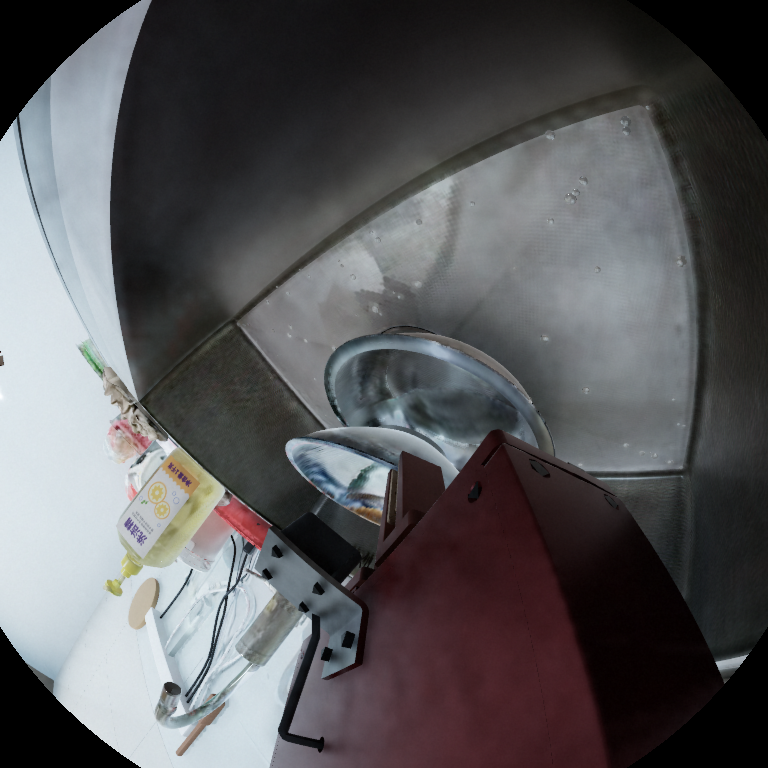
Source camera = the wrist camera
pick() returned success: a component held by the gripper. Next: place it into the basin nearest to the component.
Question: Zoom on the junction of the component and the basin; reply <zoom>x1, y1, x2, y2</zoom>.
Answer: <zoom>260, 230, 700, 670</zoom>
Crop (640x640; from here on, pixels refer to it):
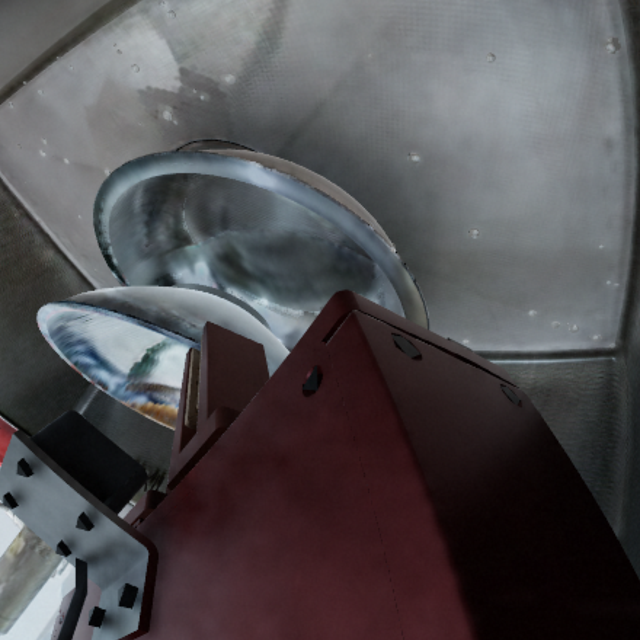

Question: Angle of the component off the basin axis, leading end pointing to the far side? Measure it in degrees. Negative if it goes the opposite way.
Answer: -0.8

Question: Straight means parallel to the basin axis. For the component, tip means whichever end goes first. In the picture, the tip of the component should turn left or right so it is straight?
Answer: right

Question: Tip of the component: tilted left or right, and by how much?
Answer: Left by 4.6°

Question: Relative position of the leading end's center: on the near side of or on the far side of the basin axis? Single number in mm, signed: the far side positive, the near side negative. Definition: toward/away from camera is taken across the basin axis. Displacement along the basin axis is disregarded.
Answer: -10.0

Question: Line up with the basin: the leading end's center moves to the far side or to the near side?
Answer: far side
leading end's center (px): (216, 318)
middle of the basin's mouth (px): (244, 303)
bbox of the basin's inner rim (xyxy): [108, 172, 406, 388]
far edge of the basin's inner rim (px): (212, 355)
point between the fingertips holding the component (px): (224, 351)
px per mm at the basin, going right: 1.6
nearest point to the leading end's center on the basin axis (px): (228, 333)
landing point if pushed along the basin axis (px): (234, 288)
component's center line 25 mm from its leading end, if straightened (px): (196, 354)
